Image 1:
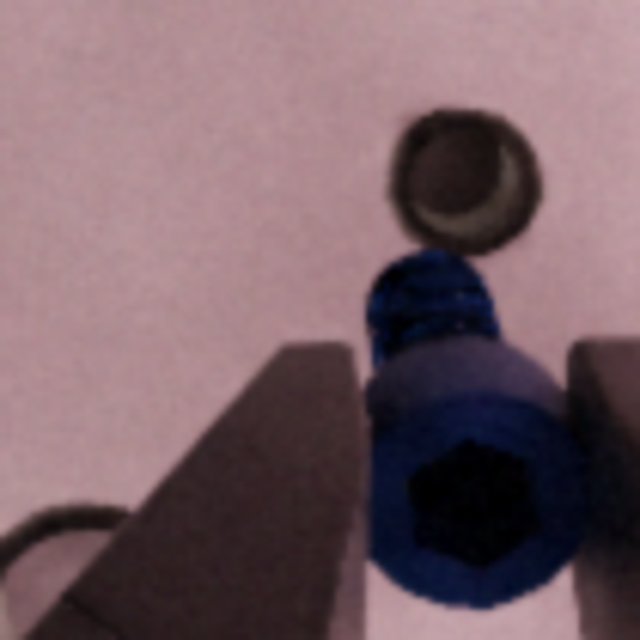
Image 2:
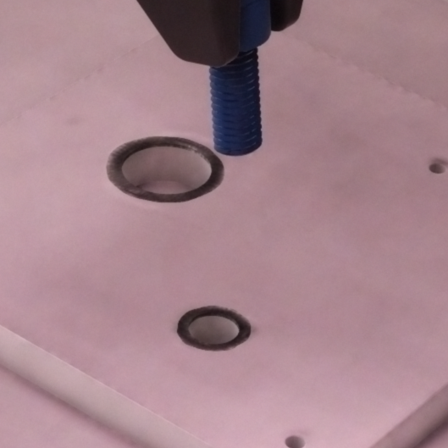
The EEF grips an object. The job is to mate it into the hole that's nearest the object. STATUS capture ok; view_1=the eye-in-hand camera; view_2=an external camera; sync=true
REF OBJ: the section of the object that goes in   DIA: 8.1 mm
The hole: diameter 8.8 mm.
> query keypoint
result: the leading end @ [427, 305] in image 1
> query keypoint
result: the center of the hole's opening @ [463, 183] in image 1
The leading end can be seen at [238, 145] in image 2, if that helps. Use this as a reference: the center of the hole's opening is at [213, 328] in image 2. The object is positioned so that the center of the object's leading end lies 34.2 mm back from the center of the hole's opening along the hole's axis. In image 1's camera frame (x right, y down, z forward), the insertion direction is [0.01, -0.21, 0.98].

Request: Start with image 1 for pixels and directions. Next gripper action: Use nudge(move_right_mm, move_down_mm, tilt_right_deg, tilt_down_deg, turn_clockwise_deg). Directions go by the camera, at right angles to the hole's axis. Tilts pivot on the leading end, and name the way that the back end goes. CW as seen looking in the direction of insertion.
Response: nudge(6.2, -2.0, 0, -8, 0)
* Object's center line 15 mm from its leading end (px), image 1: [449, 400]
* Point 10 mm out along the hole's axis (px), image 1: [478, 206]
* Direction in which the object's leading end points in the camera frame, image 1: [0.02, -0.34, 0.94]
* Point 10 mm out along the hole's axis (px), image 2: [216, 282]
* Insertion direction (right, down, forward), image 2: [-0.04, 0.78, 0.63]
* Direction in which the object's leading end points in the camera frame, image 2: [0.06, 0.84, 0.55]
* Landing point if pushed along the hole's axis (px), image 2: [228, 307]
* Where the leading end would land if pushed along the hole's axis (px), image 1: [386, 206]

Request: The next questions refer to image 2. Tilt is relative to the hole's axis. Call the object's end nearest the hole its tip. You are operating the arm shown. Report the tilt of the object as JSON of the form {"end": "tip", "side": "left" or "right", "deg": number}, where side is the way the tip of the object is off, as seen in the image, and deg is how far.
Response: {"end": "tip", "side": "right", "deg": 5.9}

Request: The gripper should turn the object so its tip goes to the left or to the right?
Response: So the tip goes to the left.

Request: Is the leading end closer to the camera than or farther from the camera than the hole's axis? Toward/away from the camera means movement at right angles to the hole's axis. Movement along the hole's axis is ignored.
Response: Farther

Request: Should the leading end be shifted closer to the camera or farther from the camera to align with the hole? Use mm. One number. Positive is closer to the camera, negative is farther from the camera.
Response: 6.1
